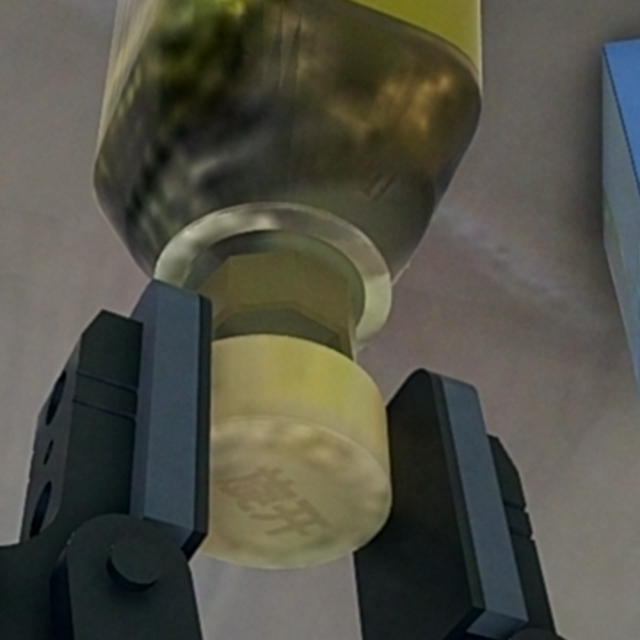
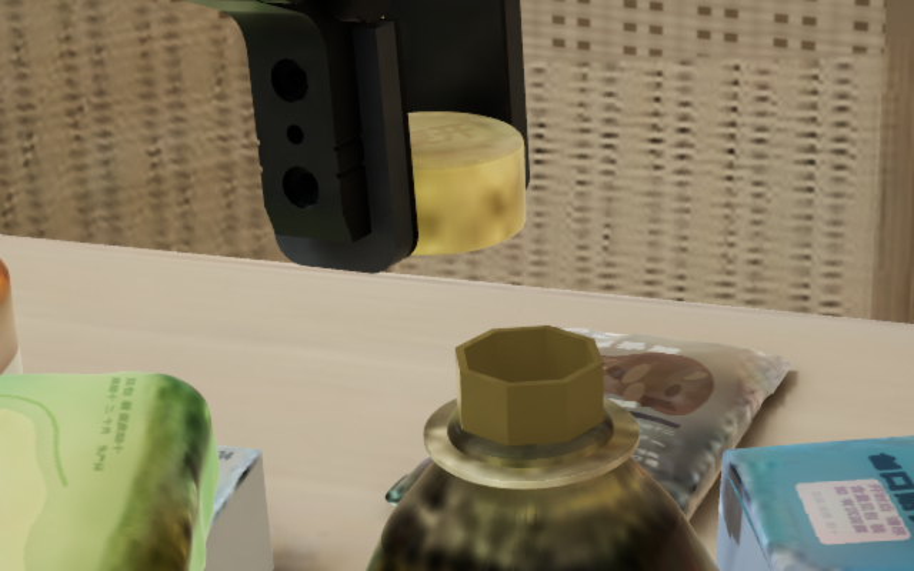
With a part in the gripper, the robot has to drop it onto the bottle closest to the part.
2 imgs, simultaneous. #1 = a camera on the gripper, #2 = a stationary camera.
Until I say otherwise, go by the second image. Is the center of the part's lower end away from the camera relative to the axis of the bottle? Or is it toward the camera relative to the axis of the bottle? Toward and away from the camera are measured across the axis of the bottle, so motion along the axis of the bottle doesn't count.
away
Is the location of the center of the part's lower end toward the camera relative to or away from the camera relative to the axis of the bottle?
away
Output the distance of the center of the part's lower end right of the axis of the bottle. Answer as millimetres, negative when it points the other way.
-14.9
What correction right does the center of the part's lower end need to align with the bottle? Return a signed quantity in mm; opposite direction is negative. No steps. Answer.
14.9
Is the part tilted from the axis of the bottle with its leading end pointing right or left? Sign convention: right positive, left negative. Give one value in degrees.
-2
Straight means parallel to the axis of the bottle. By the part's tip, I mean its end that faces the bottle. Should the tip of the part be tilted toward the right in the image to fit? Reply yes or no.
yes
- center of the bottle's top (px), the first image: [272, 360]
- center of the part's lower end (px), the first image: [266, 409]
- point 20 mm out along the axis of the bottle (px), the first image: [267, 468]
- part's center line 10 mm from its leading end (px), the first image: [263, 474]
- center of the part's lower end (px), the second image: [431, 223]
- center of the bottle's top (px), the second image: [528, 354]
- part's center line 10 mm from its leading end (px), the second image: [431, 164]
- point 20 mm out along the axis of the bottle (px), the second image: [525, 239]
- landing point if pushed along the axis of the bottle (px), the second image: [436, 354]
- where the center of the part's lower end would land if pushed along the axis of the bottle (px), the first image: [272, 284]
